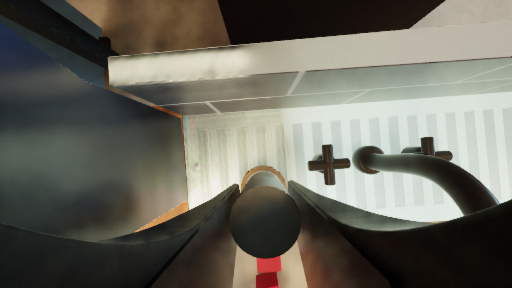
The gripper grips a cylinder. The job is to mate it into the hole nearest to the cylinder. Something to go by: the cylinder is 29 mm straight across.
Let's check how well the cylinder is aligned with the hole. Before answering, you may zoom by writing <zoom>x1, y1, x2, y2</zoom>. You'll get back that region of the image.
<zoom>190, 140, 320, 270</zoom>
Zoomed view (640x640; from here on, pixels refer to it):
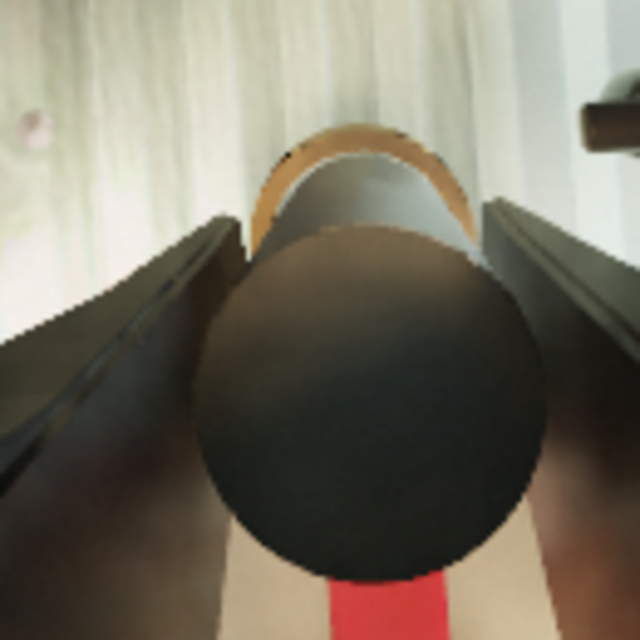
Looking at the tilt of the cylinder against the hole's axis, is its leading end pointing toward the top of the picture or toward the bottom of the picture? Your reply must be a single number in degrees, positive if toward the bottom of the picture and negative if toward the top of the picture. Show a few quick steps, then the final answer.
Leading end at [364, 240]
50 mm back along its center line: [366, 303]
If it were straight, that would be at [379, 324]
The difference has a component of 21.2 px toward the top of the picture
At about 8.43 px/mm, that's 21.2 / 8.43 = 2.5 mm
Its back end leans asin(2.5 / 50) = 3° that way, so its leading end points toward the bottom of the picture
Answer: 3
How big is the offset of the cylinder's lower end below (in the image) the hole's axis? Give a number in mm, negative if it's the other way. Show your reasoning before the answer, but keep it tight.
Leading end at [364, 240], hole at [362, 244]
Gap along the axis ≈ 9.1 mm
Pushed straight in, it lands at [362, 230]
Its miss has a component of 14.2 px toward the top of the picture
Scale that way ≈ 5.67 px/mm
Offset = 14.2 / 5.67 = 2.5 mm
Answer: -2.5
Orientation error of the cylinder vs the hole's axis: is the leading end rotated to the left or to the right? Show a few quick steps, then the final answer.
Leading end at [364, 240]
50 mm back along its center line: [366, 303]
If it were straight, that would be at [379, 324]
The difference has a component of 12.9 px to the left
At about 8.39 px/mm, that's 12.9 / 8.39 = 1.5 mm
Its back end leans asin(1.5 / 50) = 2° that way, so its leading end points to the right
Answer: right
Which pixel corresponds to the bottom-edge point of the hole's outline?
[363, 338]
